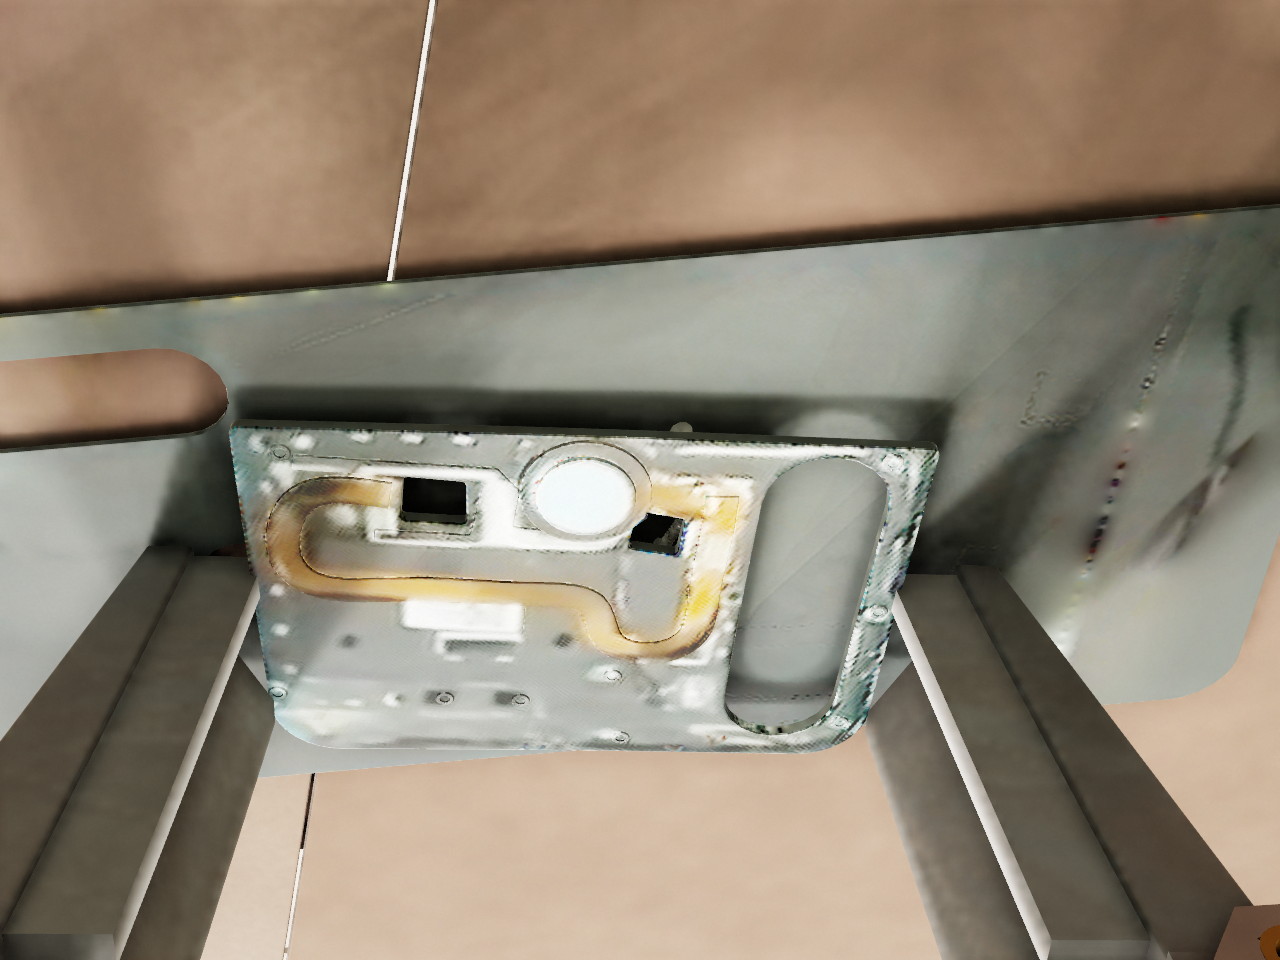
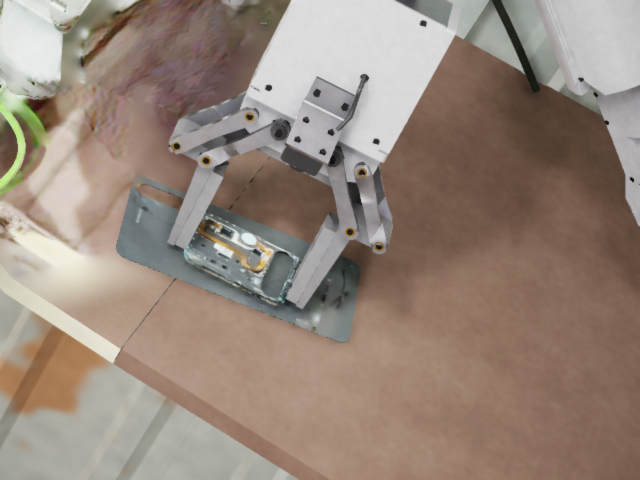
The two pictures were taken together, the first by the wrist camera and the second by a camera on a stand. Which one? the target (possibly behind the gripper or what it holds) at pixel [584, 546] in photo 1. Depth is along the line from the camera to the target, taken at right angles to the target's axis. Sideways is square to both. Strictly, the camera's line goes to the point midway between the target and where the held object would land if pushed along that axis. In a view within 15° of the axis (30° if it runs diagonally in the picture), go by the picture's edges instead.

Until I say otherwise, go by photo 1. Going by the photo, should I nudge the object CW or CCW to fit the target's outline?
Nudge it 8° CCW.
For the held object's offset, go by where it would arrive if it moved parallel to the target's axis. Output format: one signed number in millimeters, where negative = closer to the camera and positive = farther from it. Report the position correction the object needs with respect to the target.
-4.4
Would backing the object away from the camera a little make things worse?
Yes
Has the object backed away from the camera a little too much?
Yes
